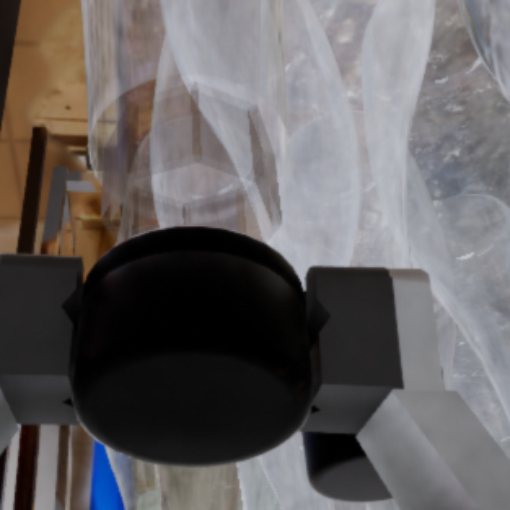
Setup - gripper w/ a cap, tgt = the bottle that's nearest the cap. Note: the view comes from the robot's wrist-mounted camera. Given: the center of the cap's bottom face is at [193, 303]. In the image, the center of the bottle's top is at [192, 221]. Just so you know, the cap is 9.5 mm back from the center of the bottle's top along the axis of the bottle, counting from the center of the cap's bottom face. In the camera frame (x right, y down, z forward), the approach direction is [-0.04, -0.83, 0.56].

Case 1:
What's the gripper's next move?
Swing the cap's tail end 4 degrees away from the camera, pivoting on its leading end. Move the cap 6 mm towards the camera. Then guide it straight on.
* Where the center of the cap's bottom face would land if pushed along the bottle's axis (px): [191, 250]
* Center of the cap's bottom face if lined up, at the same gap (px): [194, 276]
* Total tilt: 4 degrees
